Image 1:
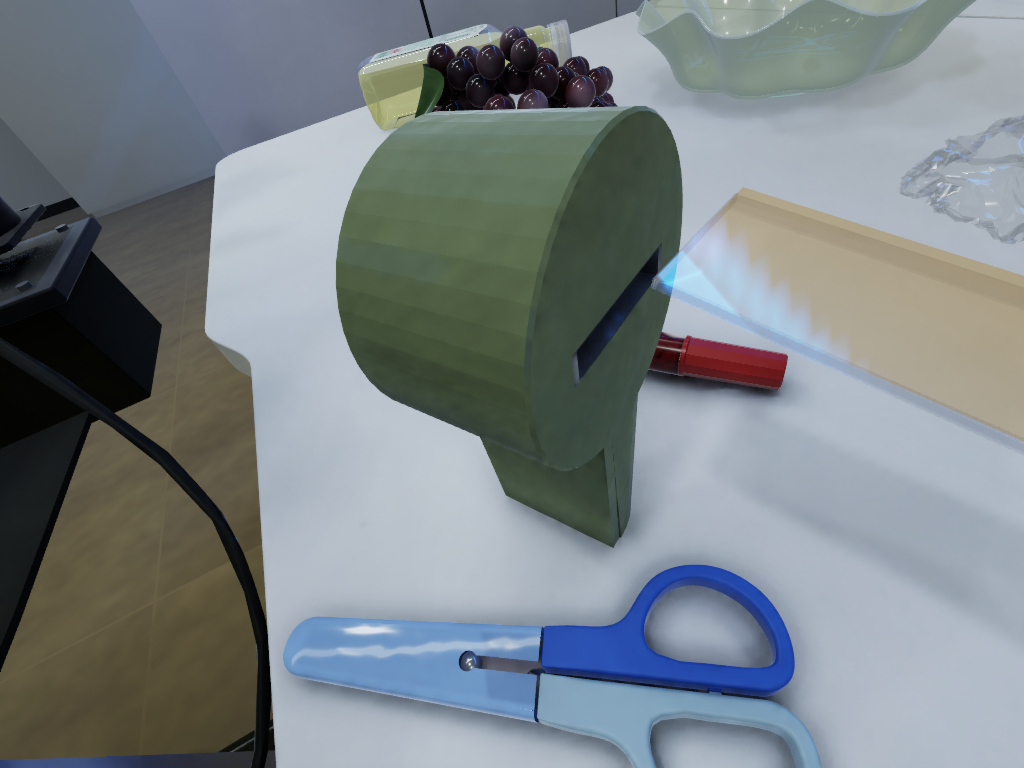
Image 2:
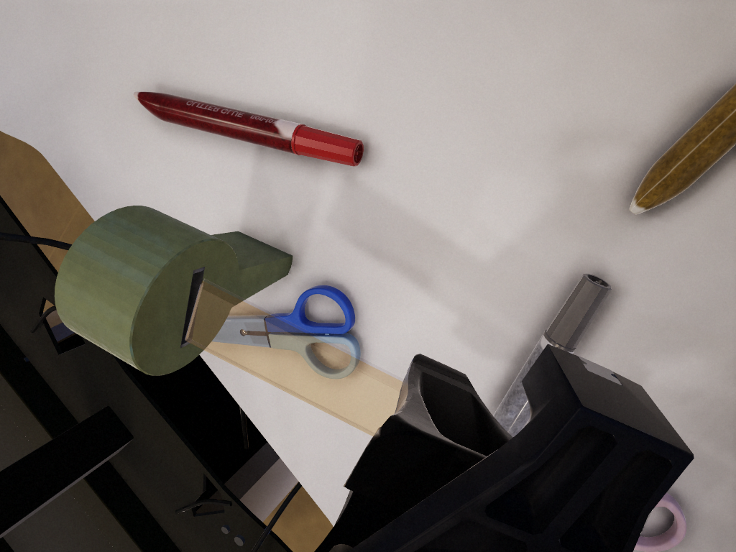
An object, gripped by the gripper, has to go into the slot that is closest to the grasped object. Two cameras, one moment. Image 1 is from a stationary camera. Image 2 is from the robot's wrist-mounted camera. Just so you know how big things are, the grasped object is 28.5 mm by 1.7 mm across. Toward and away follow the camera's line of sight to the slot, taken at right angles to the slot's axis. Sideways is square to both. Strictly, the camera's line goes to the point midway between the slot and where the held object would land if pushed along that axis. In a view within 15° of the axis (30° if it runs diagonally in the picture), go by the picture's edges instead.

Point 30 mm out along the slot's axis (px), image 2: (253, 340)
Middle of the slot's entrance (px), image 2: (192, 308)
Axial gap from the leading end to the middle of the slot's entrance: 0.93 cm
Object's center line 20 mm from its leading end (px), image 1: (836, 284)
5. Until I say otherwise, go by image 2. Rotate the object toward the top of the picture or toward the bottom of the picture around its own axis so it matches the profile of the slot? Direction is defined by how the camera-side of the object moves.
Up
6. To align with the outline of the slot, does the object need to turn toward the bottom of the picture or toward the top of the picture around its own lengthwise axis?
Up
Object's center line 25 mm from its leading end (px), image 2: (253, 340)
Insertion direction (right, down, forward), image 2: [-0.88, -0.39, 0.26]
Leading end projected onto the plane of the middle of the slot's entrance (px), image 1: (641, 226)
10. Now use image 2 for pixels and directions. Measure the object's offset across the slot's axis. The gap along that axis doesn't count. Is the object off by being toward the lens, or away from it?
Toward the lens, 13.4 mm.
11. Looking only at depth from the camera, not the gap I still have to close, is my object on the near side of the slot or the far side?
It's on the near side.
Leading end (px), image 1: (699, 233)
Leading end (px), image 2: (193, 310)
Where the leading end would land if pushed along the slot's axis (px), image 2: (174, 300)
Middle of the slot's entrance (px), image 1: (622, 308)
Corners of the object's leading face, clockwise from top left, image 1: (741, 186), (737, 196), (650, 287), (652, 278)
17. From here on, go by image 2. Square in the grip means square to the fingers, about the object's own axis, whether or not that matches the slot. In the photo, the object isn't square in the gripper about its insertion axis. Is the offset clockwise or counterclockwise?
Counterclockwise
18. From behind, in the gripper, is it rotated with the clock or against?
against
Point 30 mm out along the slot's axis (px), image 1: (825, 350)
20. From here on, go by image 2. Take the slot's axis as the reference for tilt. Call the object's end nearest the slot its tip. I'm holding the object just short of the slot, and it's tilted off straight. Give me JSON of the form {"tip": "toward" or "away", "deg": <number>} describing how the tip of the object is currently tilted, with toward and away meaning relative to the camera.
{"tip": "toward", "deg": 13}
